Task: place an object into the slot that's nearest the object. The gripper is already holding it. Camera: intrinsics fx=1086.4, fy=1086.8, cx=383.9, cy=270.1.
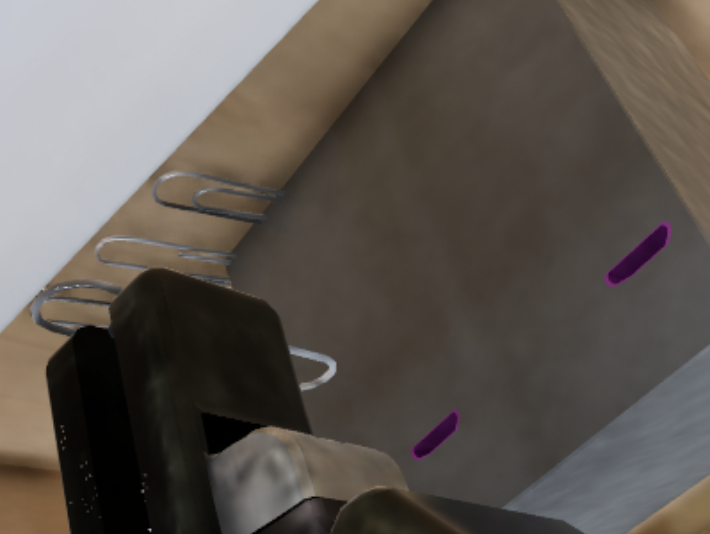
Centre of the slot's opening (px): (436, 437)
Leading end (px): (326, 379)
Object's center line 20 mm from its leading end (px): (222, 351)
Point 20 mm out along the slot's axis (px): (341, 431)
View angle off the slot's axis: 46.4°
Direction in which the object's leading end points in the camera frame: [0.66, 0.26, 0.71]
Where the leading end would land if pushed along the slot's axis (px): (463, 393)
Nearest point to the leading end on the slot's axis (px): (298, 429)
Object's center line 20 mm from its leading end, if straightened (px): (208, 367)
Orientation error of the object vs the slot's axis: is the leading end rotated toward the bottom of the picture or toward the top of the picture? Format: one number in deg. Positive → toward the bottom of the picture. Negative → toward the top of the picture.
6.5
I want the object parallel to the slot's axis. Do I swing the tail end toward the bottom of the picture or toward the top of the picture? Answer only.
Down
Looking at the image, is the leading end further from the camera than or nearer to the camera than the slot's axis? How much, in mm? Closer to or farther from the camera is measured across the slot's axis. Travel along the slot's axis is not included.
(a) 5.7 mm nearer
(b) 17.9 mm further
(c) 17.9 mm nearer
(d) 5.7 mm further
a
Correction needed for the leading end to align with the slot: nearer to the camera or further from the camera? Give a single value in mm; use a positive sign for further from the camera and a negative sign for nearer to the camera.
5.7
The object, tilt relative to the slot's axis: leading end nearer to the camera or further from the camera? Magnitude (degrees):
Further, 7.0°
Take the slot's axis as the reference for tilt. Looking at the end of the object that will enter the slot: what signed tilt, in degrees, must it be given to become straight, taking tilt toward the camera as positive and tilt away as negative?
7.0°
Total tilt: 9.6°
